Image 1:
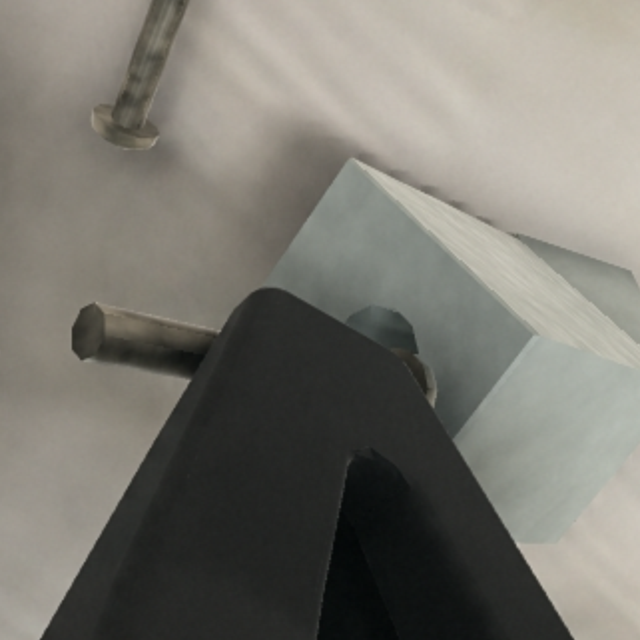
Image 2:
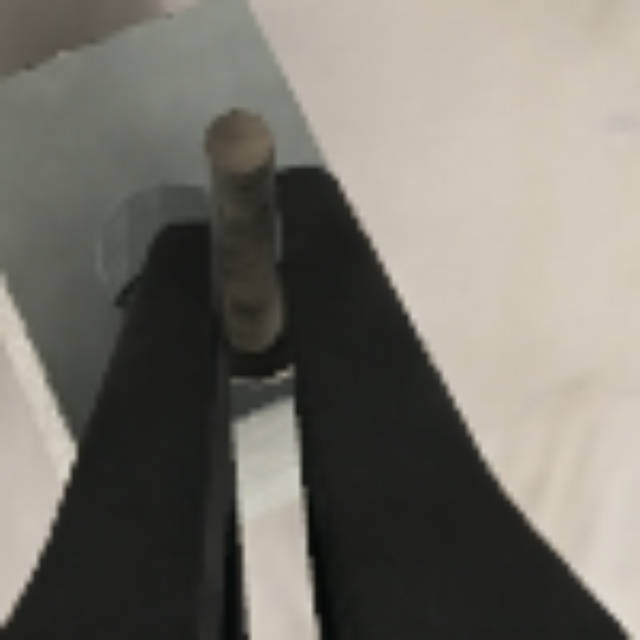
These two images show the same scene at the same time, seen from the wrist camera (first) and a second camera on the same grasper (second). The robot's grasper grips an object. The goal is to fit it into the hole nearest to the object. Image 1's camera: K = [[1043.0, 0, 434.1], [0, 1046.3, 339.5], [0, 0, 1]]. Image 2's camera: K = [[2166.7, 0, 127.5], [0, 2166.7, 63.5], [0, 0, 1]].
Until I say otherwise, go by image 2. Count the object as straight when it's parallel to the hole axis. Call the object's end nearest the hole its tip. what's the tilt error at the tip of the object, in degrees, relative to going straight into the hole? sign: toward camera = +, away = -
+2°
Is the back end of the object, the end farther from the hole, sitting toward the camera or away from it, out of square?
Away from it
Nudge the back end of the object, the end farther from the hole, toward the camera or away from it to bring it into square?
Toward the camera
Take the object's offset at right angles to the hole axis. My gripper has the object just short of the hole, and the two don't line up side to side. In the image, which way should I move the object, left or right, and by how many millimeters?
Left, 5.6 mm
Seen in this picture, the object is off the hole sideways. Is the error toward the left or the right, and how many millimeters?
Toward the right, 5.6 mm
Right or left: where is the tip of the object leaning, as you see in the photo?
right
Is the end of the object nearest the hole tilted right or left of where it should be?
right
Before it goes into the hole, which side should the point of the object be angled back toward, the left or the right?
It should be angled back toward the left.
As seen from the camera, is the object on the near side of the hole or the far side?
near
